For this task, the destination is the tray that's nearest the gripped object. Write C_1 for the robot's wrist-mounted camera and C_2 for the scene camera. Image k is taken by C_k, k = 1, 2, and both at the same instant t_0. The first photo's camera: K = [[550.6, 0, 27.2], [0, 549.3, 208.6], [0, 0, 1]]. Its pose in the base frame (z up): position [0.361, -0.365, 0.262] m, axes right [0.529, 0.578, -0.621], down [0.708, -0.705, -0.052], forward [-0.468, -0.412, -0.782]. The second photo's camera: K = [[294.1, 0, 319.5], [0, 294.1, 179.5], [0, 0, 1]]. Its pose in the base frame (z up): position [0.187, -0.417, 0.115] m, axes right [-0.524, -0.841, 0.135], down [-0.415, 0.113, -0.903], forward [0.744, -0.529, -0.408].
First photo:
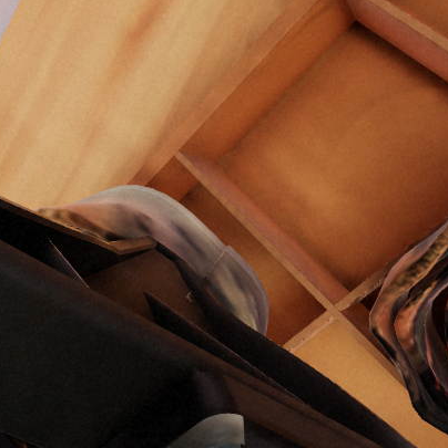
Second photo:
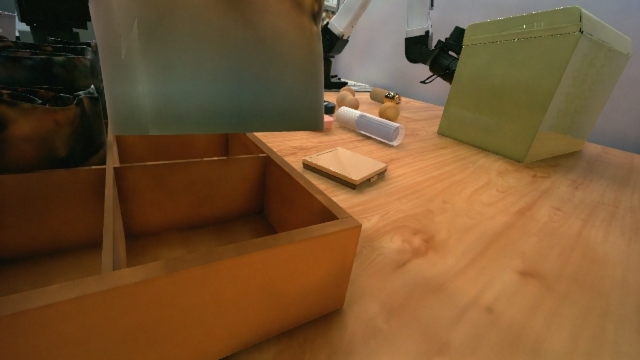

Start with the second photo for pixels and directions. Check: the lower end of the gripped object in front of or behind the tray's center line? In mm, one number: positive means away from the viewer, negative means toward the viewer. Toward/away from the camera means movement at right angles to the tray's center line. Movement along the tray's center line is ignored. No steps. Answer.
-0.2
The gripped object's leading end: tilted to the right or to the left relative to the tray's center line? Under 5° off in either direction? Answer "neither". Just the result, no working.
neither
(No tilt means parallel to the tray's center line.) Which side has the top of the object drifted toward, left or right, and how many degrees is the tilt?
Left, 3°
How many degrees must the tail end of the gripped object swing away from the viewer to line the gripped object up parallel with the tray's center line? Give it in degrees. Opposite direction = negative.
-16
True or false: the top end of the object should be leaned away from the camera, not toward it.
False
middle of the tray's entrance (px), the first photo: (170, 294)
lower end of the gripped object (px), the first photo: (137, 299)
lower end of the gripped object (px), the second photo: (220, 133)
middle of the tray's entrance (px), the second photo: (219, 191)
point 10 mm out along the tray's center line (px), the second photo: (219, 171)
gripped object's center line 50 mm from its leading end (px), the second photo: (211, 4)
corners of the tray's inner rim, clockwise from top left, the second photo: (112, 165), (267, 154), (340, 220), (111, 273)
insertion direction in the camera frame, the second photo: [-0.14, 0.90, 0.41]
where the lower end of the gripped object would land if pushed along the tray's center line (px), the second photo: (220, 191)
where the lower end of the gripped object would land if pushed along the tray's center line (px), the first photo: (169, 294)
